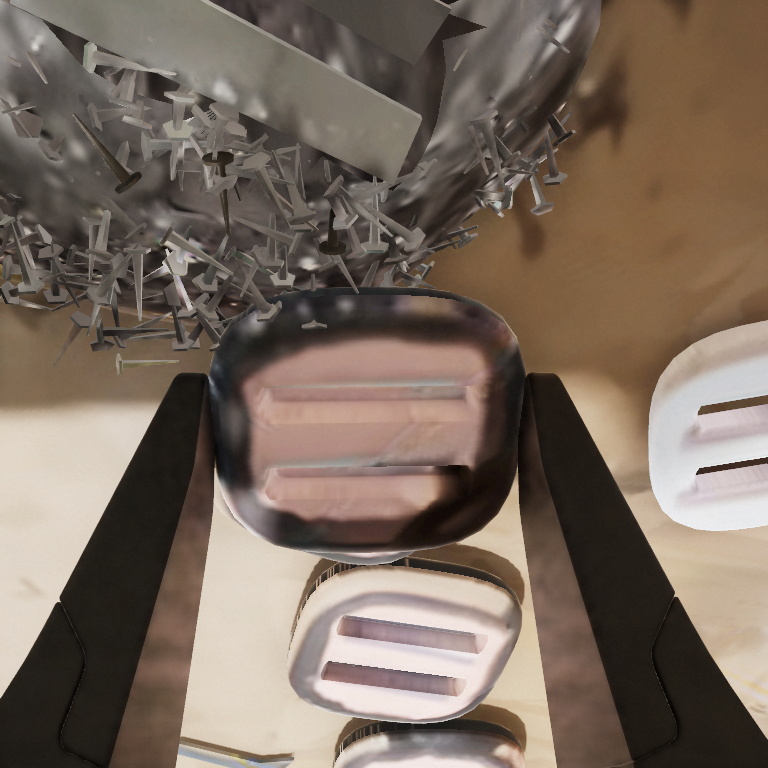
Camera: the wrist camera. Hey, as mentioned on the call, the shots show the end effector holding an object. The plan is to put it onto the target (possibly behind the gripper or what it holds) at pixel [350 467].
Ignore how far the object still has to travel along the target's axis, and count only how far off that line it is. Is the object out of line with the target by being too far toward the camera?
Yes
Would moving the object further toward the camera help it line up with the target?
No
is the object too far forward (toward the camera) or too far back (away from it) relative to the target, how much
too far forward, 18 mm
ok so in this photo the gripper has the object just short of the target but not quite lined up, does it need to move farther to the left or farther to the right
farther to the left
